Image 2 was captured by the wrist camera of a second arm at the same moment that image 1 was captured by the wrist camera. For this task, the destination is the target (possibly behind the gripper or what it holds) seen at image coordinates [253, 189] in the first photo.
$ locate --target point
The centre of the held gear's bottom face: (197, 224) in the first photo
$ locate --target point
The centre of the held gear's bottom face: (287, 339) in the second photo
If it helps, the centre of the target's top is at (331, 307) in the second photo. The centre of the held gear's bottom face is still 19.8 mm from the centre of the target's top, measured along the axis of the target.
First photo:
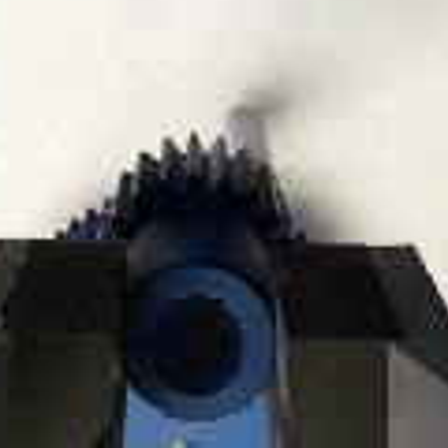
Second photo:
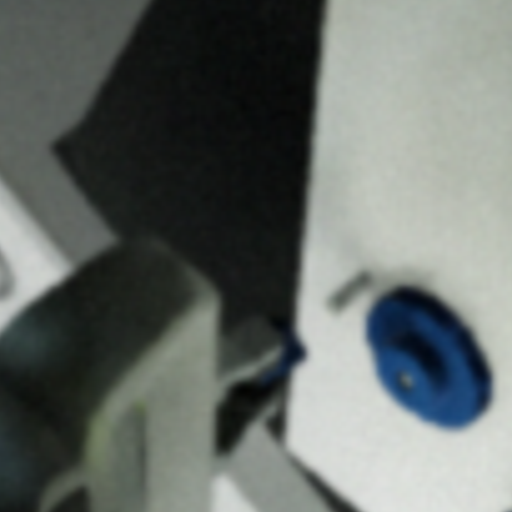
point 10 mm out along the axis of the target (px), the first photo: (259, 226)
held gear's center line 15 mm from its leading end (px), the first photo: (197, 304)
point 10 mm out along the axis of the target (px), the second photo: (314, 320)
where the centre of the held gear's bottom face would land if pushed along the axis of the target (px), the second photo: (320, 312)
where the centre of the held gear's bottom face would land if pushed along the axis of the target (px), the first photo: (195, 152)
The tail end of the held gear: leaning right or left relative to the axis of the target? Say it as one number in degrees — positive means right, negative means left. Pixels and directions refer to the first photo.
0
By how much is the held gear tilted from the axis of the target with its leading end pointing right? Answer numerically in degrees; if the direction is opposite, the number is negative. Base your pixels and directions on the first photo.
0
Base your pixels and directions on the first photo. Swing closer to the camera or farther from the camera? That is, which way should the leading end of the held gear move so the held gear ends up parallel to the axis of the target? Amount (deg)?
0 degrees
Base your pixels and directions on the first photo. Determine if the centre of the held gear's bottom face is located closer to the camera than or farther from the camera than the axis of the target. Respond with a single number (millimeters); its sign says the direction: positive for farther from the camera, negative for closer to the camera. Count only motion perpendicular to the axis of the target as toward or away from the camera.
-6
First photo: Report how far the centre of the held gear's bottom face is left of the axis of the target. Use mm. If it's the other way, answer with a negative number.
+8
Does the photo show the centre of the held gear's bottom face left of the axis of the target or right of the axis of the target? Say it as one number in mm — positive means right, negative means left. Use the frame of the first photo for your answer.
-8
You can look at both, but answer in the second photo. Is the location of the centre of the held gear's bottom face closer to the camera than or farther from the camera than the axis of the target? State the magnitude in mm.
10 mm farther
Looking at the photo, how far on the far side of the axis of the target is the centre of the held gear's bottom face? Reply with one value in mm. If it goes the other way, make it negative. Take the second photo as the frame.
+10
